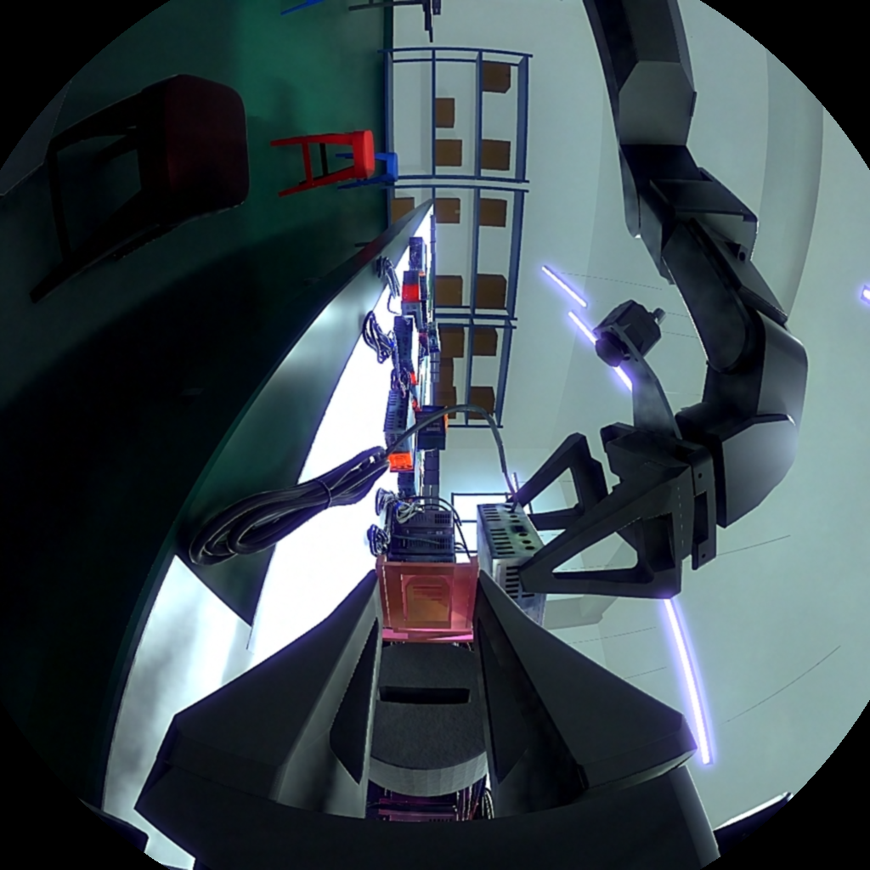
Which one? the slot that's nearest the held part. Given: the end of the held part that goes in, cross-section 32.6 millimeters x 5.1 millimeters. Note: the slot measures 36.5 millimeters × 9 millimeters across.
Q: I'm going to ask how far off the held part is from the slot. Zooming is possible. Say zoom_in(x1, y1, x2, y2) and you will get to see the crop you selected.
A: zoom_in(270, 480, 540, 750)
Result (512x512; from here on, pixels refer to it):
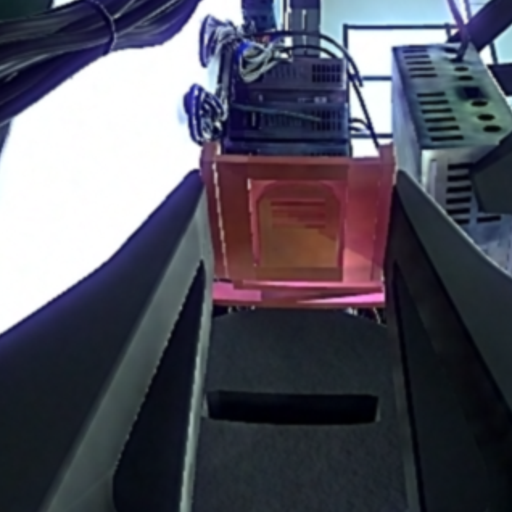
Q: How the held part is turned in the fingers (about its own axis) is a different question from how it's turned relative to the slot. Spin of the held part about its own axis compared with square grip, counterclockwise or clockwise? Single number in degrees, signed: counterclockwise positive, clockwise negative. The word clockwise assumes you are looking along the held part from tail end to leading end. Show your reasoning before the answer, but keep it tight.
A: Across its leading end, its midline runs from [209, 296] to [390, 298]
Square in the fingers, that would run from [209, 297] to [390, 297]
So it's rolled about 2° clockwise
Final answer: -2
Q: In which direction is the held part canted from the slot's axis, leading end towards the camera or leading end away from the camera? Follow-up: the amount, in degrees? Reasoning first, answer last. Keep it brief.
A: Leading end at [299, 299]
30 mm back along its center line: [298, 183]
If it were straight, that would be at [299, 161]
The difference has a component of 18.8 px towards the camera
At about 3.27 px/mm, that's 18.8 / 3.27 = 5.7 mm
Its tail end leans asin(5.7 / 30) = 11° that way, so its leading end points away from the camera
Final answer: Away, 11°
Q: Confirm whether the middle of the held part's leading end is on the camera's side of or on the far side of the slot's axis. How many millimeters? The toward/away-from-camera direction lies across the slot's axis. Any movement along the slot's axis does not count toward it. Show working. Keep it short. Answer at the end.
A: Leading end at [299, 299], slot at [290, 409]
Gap along the axis ≈ 33.3 mm
Pushed straight in, it lands at [300, 409]
Its miss has a component of 0.7 px towards the camera
Scale that way ≈ 3.47 px/mm
Offset = 0.7 / 3.47 = 0.2 mm
Final answer: Camera's side, 0.2 mm
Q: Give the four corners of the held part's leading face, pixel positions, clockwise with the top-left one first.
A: [210, 287], [390, 290], [391, 307], [207, 304]
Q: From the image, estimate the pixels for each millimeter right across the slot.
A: 4.9
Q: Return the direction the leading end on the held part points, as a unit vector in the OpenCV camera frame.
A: [0.00, 0.94, 0.34]
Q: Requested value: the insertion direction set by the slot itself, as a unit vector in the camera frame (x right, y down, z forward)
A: [-0.01, 0.99, 0.16]
